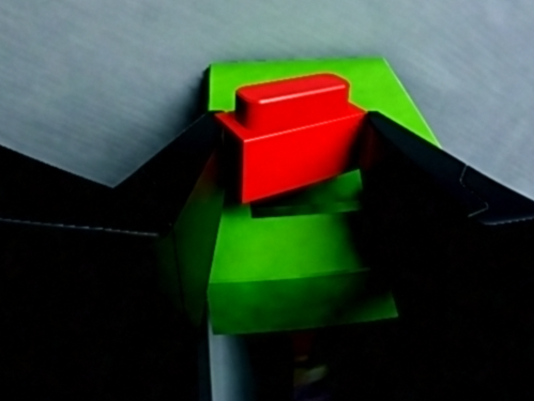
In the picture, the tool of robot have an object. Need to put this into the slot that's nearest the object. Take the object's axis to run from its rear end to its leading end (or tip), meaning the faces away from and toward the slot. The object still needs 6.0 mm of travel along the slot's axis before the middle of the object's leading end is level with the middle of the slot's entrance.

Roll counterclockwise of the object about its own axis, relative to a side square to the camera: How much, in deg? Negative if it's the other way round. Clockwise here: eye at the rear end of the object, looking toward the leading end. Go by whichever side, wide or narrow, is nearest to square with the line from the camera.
+34
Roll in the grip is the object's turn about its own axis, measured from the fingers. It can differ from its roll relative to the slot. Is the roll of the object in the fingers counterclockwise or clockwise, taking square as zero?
counterclockwise
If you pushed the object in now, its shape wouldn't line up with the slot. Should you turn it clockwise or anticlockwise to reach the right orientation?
Turn it clockwise.
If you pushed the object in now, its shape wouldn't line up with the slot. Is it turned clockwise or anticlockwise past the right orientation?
It's turned anticlockwise past it.
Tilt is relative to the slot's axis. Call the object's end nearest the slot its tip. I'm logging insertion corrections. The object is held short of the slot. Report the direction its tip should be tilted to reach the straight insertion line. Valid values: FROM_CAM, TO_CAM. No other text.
FROM_CAM
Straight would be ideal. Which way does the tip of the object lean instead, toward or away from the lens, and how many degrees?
Toward the lens, 10°
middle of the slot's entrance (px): (319, 190)
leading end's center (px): (289, 171)
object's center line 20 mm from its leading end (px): (293, 93)
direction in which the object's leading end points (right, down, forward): [-0.02, 0.94, 0.34]
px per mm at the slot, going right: 4.0
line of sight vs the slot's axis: 47°
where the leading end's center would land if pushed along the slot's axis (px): (288, 189)
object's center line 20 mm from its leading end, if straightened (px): (292, 100)
